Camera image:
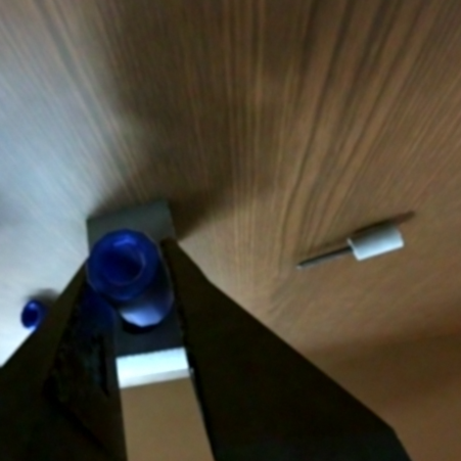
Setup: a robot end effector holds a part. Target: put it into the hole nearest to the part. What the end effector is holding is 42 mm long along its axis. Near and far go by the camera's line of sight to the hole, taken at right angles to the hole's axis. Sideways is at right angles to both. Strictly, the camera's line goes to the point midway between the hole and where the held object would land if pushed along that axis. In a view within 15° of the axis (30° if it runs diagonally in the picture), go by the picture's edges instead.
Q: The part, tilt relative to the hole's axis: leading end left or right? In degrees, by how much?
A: right, 3°

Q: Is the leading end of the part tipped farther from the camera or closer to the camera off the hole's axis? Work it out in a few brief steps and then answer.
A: If it were straight, the part would be seen about 21° from end-on
It's seen about 17° from end-on
Its back end leans 21 - 17 = 4° closer to the camera, so its leading end points farther from the camera
Final answer: farther

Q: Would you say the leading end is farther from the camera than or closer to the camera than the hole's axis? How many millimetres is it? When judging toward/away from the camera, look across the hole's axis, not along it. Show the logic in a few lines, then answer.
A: Leading end at (145, 297), hole at (137, 306)
Gap along the axis ≈ 3.5 mm
Pushed straight in, it lands at (146, 300)
Its miss has a component of 1.1 px farther from the camera
Scale that way ≈ 2.33 px/mm
Offset = 1.1 / 2.33 = 0.5 mm
Final answer: farther, 0.5 mm
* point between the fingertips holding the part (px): (132, 263)
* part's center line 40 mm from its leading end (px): (122, 263)
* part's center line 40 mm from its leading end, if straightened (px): (124, 251)
